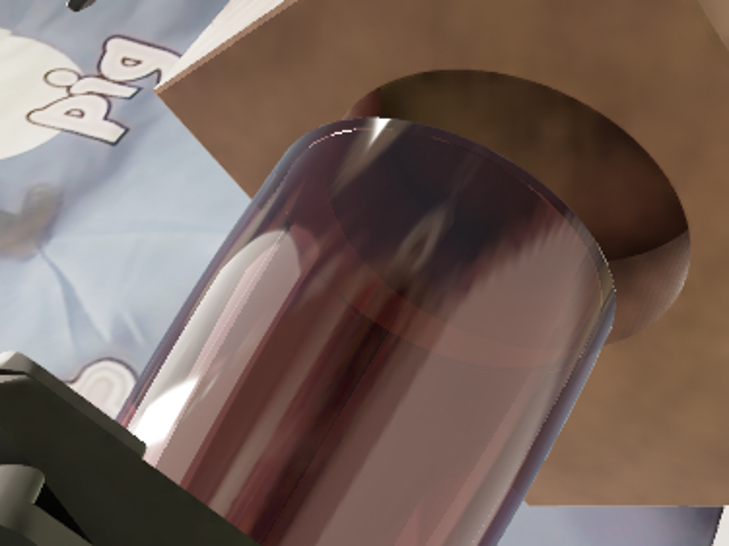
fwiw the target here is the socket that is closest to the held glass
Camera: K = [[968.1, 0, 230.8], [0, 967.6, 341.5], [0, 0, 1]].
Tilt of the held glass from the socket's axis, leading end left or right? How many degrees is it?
Right, 1°
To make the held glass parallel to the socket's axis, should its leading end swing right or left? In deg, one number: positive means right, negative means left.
-1
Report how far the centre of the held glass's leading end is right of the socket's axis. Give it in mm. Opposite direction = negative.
-7.7
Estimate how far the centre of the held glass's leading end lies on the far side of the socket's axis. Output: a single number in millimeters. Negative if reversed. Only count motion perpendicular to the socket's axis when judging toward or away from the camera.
+3.3
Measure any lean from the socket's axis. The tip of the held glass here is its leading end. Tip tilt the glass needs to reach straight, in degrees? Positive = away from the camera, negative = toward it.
+4°
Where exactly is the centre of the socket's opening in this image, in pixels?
(492, 225)
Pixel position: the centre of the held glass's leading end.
(432, 258)
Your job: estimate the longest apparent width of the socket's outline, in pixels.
381 px
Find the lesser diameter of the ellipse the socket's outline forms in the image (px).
257 px
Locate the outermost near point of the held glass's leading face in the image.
(489, 147)
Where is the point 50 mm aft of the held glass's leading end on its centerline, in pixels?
(319, 448)
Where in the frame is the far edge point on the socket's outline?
(438, 319)
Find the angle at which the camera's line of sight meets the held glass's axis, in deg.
55°
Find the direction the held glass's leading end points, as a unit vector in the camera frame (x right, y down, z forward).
[0.51, -0.75, 0.41]
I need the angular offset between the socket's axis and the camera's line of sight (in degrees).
48°
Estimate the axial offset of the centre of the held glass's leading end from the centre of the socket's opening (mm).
12.5 mm
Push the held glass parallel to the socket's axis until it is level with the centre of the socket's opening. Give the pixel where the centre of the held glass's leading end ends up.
(454, 218)
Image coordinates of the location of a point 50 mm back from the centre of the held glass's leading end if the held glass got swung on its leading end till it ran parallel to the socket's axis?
(327, 444)
